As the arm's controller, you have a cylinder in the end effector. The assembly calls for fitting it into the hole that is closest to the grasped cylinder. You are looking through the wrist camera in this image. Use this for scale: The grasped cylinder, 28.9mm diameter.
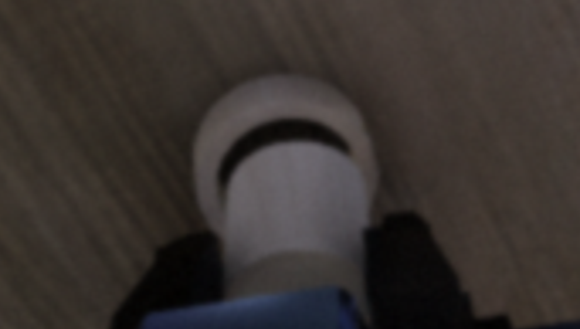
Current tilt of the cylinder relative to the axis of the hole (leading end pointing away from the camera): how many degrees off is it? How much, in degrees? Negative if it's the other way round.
-12
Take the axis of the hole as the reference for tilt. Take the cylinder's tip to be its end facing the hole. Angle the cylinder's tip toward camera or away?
away
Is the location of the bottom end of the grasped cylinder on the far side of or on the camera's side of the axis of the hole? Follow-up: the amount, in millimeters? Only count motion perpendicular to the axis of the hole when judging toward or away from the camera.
5.0 mm to the camera's side
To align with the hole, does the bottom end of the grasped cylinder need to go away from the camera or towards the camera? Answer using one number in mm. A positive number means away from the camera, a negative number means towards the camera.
5.0
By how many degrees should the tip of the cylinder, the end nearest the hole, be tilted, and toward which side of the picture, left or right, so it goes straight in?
8° to the left
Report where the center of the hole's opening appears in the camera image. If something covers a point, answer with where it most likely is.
x=289, y=183
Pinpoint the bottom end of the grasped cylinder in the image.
x=297, y=192
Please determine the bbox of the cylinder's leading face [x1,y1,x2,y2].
[227, 140, 365, 240]
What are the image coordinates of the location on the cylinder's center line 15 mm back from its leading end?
x=298, y=243
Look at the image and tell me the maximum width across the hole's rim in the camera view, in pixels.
144
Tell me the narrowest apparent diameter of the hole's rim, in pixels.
123
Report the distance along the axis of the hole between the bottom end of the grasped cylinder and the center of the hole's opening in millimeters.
13.4 mm
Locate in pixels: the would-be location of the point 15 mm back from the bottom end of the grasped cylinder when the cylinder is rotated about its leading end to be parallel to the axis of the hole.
x=305, y=229
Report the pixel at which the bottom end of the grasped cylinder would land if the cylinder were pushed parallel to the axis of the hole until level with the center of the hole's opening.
x=290, y=163
